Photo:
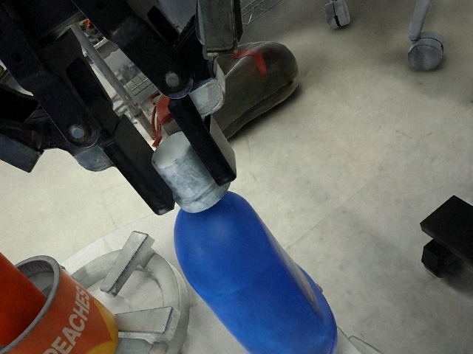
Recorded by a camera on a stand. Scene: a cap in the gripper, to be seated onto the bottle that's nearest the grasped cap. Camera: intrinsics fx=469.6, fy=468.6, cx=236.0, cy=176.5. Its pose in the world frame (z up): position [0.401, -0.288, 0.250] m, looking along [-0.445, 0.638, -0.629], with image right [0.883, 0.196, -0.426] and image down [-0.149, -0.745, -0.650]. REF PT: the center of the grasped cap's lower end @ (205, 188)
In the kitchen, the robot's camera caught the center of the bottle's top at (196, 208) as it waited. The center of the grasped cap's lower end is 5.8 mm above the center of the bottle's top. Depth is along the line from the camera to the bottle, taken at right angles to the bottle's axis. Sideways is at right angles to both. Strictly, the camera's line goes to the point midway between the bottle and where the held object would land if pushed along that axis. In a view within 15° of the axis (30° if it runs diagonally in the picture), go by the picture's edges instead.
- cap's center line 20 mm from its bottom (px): (177, 156)
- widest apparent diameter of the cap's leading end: 62 px
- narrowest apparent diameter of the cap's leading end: 36 px
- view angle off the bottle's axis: 51°
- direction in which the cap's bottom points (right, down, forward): [0.49, 0.63, 0.60]
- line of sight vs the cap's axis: 54°
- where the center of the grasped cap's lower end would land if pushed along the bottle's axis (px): (212, 196)
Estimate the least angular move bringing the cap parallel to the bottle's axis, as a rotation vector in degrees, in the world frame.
[-1, 4, 0]
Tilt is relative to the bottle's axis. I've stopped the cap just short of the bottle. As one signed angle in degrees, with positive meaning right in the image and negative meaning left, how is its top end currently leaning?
-4°
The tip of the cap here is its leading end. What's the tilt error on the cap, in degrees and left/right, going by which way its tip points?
4° right
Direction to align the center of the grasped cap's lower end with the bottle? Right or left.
left
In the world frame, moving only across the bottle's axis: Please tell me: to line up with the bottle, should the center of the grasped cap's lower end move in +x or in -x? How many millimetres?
-x, 6.0 mm
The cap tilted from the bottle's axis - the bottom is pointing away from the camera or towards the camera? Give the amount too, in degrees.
towards, 2°
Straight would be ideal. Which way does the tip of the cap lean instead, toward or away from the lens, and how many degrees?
Toward the lens, 2°
